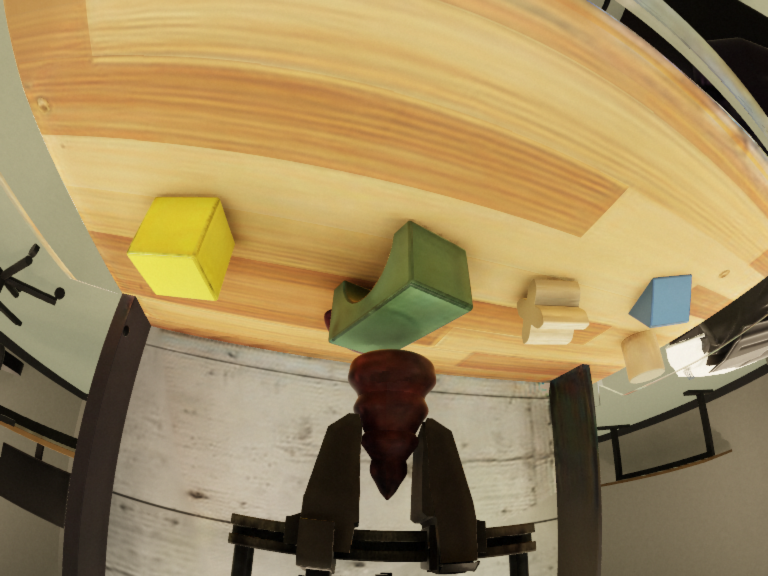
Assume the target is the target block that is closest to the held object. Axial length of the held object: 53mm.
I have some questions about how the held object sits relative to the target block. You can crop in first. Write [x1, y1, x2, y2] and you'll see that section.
[210, 176, 610, 576]
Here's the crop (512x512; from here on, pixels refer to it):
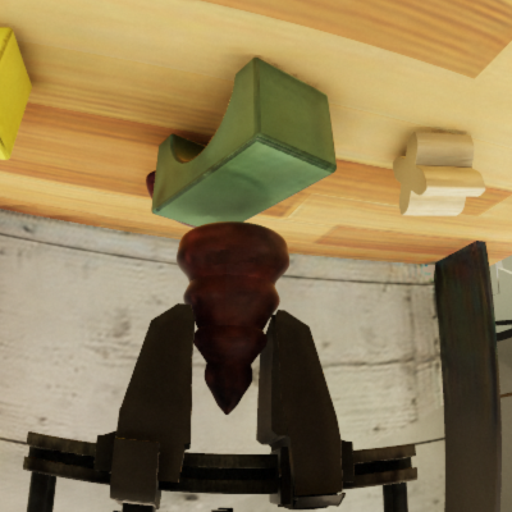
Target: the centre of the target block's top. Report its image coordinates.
[235, 196]
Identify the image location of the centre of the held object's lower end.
[233, 237]
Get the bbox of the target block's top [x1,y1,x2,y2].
[149, 136, 340, 235]
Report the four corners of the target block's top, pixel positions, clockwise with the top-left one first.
[149, 214], [256, 136], [340, 171], [221, 235]
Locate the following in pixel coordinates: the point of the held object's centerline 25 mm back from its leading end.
[230, 318]
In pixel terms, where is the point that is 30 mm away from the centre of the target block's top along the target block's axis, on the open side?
[233, 290]
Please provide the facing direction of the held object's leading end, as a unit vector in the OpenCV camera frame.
[0.04, -0.84, 0.53]
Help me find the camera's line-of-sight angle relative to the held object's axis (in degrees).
69
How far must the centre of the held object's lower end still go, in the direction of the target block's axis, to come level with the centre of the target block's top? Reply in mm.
12.9 mm
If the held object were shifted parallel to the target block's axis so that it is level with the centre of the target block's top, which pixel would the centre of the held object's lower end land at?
[234, 199]
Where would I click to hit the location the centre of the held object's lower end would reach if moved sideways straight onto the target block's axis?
[234, 234]
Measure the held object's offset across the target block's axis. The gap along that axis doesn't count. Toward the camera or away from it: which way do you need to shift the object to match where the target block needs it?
Toward
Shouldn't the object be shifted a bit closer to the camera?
Yes
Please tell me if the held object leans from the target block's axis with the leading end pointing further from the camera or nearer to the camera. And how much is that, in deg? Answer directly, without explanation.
0°
